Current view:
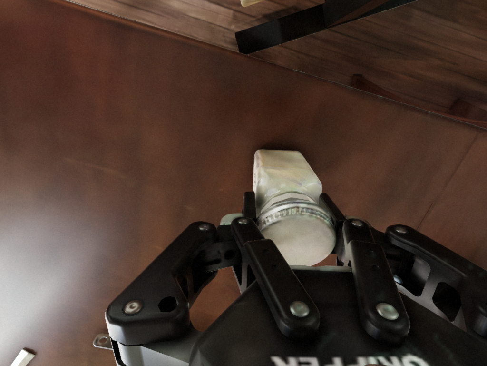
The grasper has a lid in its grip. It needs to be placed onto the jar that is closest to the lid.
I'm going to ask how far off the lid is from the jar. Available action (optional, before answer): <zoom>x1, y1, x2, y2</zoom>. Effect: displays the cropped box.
<zoom>240, 160, 360, 280</zoom>
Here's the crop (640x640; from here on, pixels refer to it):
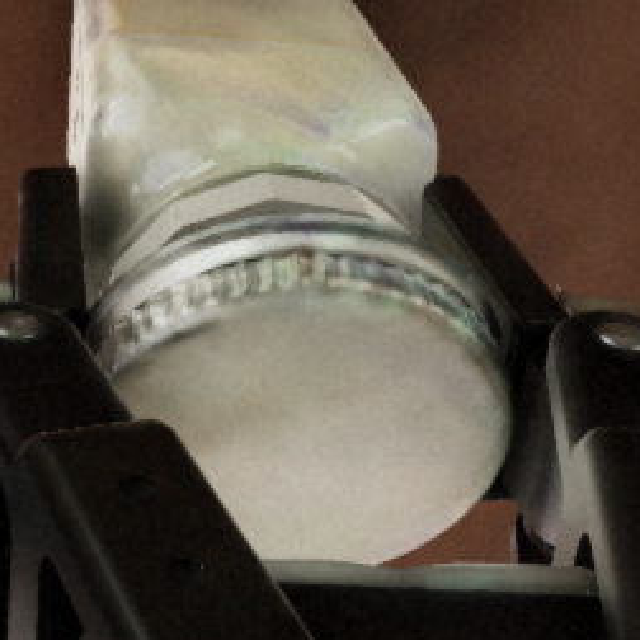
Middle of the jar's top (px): (277, 360)
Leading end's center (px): (280, 376)
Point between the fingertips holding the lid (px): (230, 231)
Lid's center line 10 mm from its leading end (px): (294, 450)
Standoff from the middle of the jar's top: 5.7 mm
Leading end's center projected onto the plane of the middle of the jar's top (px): (271, 347)
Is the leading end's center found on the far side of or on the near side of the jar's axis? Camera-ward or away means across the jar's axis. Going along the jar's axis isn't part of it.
Near side
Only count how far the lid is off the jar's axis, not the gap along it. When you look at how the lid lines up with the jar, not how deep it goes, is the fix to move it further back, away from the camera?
Yes
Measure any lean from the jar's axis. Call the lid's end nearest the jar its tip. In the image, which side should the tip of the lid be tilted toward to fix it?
Left
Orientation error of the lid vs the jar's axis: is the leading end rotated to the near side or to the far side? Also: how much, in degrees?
12° to the near side
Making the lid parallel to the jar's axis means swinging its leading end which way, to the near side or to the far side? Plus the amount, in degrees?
12° to the far side
